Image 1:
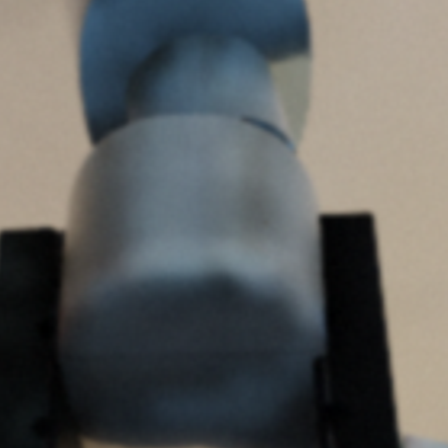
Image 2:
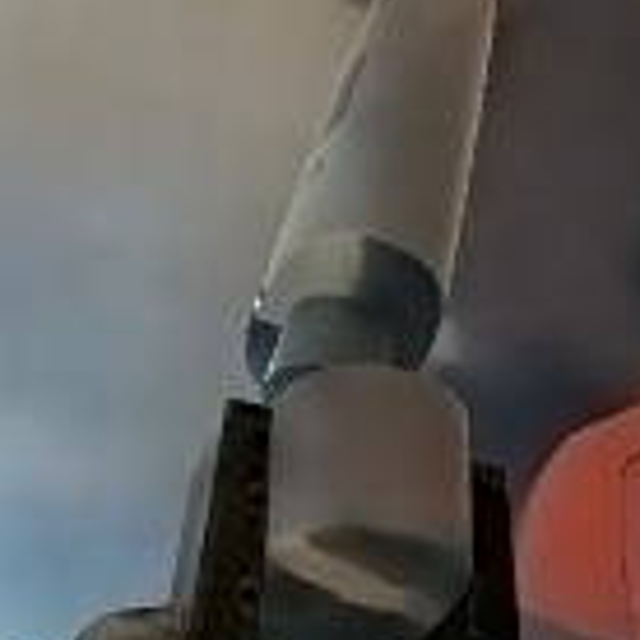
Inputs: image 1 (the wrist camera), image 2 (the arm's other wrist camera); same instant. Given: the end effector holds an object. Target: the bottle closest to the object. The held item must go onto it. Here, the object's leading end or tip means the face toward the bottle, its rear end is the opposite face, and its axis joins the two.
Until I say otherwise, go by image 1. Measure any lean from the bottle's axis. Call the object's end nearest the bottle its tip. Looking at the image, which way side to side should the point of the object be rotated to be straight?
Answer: Left
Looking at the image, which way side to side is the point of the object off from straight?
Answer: Right
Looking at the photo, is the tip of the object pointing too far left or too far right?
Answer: It's pointing too far right.
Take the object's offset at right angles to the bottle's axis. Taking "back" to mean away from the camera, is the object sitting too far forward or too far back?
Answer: too far back
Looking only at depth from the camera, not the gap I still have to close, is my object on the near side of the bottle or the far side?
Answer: It's on the far side.
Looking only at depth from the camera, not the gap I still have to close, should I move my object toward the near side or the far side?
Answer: Toward the near side.
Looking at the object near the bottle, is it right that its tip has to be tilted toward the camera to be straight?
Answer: Yes
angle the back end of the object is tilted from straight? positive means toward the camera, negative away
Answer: +4°
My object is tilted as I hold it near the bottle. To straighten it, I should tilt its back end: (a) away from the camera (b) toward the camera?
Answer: a
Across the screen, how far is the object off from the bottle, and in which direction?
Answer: 5.0 mm to the left
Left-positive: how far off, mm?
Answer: 5.0 mm
